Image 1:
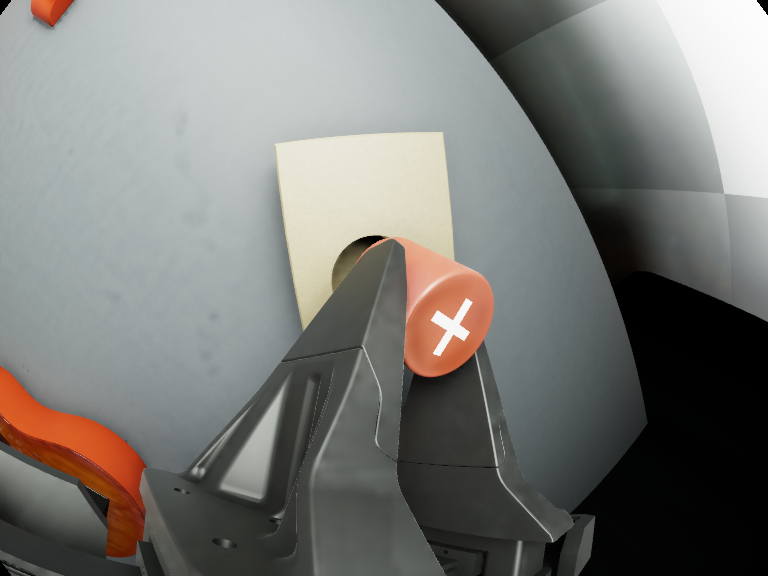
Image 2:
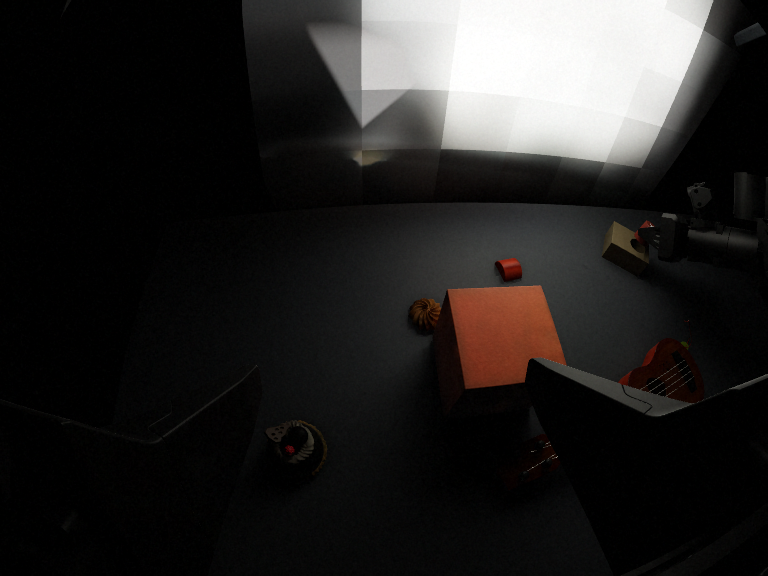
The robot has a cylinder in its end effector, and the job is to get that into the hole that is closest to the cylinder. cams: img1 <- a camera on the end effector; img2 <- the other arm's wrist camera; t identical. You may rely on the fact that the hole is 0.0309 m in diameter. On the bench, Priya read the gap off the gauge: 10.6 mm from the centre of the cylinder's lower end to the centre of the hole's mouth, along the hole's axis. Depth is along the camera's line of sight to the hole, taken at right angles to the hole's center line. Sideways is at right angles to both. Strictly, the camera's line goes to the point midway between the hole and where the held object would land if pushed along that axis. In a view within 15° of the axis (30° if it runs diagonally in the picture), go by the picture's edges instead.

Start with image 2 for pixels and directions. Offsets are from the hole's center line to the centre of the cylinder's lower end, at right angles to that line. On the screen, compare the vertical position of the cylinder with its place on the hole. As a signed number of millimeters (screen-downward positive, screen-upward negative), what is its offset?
-2 mm

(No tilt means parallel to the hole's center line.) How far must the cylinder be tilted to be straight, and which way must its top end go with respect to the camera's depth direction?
14 degrees, top end toward the camera

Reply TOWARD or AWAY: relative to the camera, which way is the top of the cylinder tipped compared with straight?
AWAY
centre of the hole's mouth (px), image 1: (375, 280)
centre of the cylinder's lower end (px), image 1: (389, 281)
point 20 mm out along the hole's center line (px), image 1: (394, 294)
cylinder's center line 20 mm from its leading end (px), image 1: (426, 306)
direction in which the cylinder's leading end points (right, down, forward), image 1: [-0.48, -0.36, 0.80]
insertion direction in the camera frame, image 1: [-0.29, -0.23, 0.93]
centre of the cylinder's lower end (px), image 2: (640, 240)
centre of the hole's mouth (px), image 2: (637, 245)
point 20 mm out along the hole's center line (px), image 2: (643, 237)
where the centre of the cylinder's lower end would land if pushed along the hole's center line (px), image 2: (637, 244)
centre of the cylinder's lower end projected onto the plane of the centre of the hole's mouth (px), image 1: (380, 274)

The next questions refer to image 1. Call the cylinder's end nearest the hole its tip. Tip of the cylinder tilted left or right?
Left
